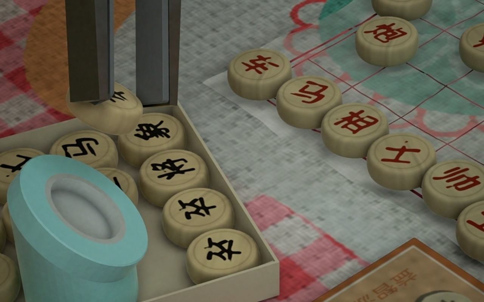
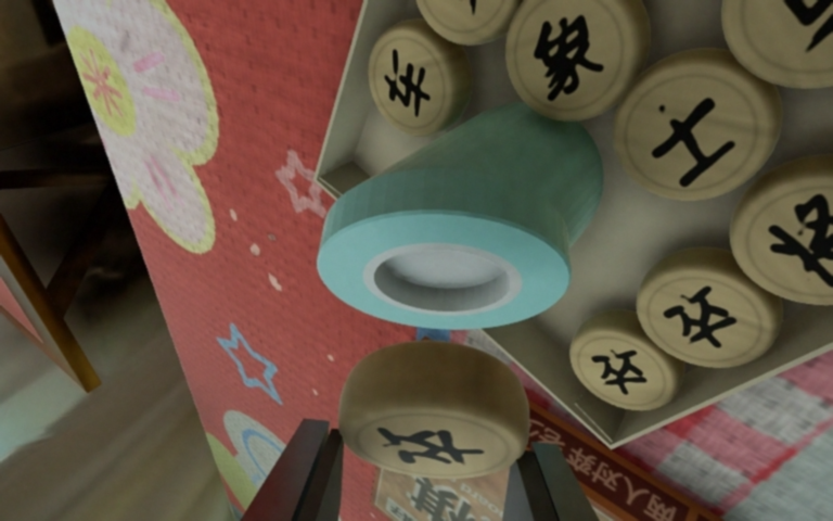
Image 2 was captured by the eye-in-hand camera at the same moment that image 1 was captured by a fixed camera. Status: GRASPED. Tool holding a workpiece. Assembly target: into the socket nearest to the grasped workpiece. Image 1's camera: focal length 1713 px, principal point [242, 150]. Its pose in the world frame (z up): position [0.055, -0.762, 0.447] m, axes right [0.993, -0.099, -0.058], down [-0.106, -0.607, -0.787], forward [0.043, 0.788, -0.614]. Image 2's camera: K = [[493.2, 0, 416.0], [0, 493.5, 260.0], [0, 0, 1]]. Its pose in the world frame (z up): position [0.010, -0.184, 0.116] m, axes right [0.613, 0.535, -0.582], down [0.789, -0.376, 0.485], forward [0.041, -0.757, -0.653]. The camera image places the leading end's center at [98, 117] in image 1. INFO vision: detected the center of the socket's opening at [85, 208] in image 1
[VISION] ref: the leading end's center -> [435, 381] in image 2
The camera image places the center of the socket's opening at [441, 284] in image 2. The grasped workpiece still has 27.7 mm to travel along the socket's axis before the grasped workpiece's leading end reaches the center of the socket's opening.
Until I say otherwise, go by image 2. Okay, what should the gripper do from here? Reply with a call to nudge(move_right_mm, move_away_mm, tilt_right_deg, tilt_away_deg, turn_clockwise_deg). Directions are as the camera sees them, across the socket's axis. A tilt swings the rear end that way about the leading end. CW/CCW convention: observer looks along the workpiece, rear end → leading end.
nudge(0.1, 20.4, 0, 13, 0)
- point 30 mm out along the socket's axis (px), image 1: [129, 153]
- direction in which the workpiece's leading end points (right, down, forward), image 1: [-0.43, 0.83, 0.35]
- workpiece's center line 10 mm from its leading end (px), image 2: [431, 442]
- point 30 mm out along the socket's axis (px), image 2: [433, 422]
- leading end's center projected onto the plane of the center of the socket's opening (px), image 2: [443, 235]
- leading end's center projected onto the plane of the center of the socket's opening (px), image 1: [58, 168]
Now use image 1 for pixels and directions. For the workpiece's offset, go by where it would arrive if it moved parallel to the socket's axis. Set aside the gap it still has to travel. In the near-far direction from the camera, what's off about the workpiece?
It's too far from the camera.
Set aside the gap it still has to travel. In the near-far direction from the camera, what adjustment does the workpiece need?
Move it nearer the camera.
